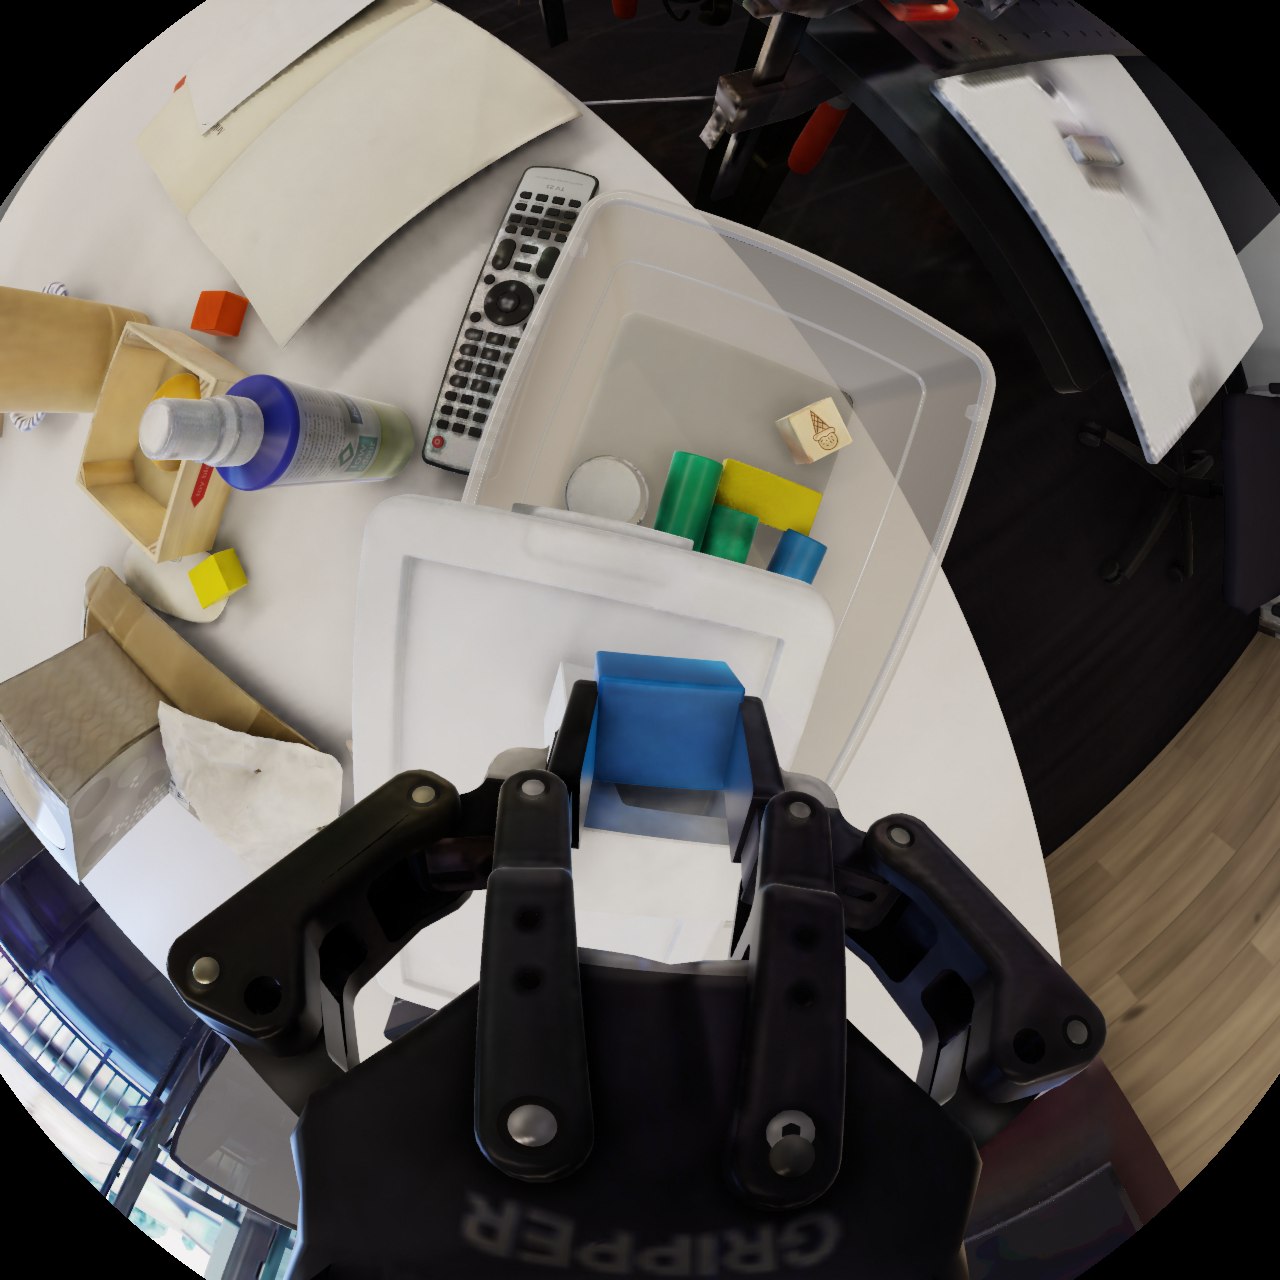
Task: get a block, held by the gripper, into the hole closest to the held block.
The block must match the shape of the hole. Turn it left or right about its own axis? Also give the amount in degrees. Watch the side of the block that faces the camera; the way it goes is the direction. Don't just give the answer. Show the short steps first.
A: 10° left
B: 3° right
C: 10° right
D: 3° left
Across its leading end, its midline runs from [584, 763] to [721, 775]
Matched to the hole, that would run from [584, 770] to [718, 768]
So it's rolled about 10° left
Final answer: C
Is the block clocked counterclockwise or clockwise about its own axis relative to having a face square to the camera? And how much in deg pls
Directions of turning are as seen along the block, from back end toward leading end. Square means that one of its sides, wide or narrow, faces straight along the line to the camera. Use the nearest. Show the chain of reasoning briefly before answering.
Across its leading end, its midline runs from [584, 763] to [721, 775]
Square to the camera, that would run from [585, 760] to [721, 778]
So it's rolled about 6° counterclockwise
Final answer: counterclockwise, 6°
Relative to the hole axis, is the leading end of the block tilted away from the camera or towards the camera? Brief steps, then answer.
If it were straight, the block would be seen about 62° from end-on
It's seen about 57° from end-on
Its back end leans 62 - 57 = 5° towards the camera, so its leading end points away from the camera
Final answer: away
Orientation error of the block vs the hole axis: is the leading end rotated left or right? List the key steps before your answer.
Leading end at [653, 770]
20 mm back along its center line: [663, 703]
If it were straight, that would be at [679, 704]
The difference has a component of 15.1 px left
At about 3.98 px/mm, that's 15.1 / 3.98 = 3.8 mm
Its back end leans asin(3.8 / 20) = 11° that way, so its leading end points right
Final answer: right
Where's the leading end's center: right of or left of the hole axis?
left
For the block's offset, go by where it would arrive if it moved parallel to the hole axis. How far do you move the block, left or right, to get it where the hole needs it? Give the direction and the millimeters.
8.0 mm right
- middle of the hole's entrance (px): [676, 793]
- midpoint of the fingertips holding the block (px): [664, 716]
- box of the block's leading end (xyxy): [587, 748, 725, 792]
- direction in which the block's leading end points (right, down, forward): [-0.10, 0.94, 0.34]
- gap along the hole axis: 4.9 mm
